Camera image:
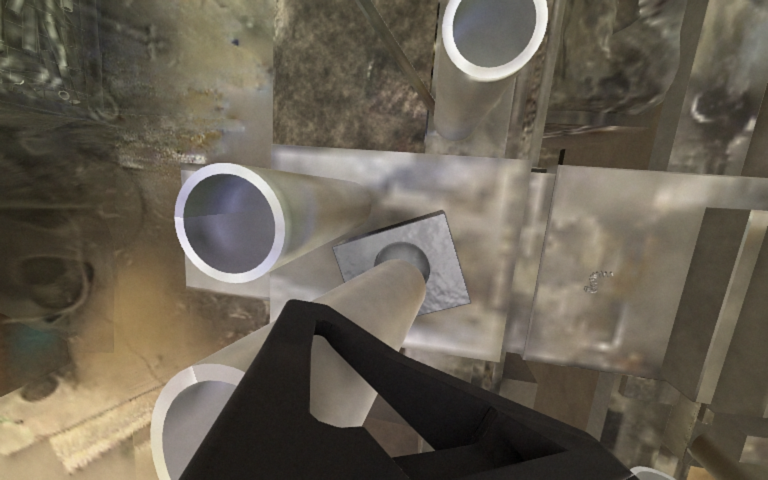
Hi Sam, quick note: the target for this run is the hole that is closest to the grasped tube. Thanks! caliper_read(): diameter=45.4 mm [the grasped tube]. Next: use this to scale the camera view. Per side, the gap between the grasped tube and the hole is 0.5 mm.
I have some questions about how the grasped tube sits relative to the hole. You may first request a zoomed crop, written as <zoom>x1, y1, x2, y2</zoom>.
<zoom>280, 150, 550, 420</zoom>
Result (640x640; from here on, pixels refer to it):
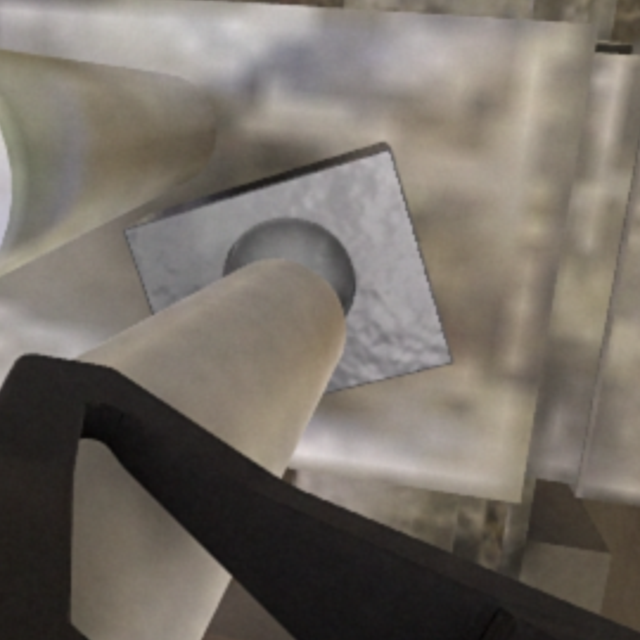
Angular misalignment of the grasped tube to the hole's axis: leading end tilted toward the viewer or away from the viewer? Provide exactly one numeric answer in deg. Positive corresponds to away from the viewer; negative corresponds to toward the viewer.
+3
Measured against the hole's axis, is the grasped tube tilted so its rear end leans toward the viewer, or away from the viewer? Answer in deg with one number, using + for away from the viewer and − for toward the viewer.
-3
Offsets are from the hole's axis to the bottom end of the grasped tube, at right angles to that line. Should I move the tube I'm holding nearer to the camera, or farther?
I should move it nearer.
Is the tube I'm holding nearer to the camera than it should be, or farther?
It's farther than it should be.
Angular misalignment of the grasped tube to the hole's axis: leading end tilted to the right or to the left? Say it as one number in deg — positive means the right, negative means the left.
+8
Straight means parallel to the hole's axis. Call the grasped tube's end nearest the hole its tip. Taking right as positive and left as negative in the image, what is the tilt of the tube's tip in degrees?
8°
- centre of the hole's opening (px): [287, 283]
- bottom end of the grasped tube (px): [277, 326]
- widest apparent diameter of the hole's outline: 134 px
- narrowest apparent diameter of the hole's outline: 128 px
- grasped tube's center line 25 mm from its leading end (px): [257, 346]
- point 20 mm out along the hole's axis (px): [282, 299]
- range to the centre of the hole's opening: 23.5 cm
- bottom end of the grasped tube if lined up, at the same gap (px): [284, 293]
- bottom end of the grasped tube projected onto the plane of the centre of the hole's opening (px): [281, 314]
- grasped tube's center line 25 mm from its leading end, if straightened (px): [268, 354]
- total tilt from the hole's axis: 9 deg
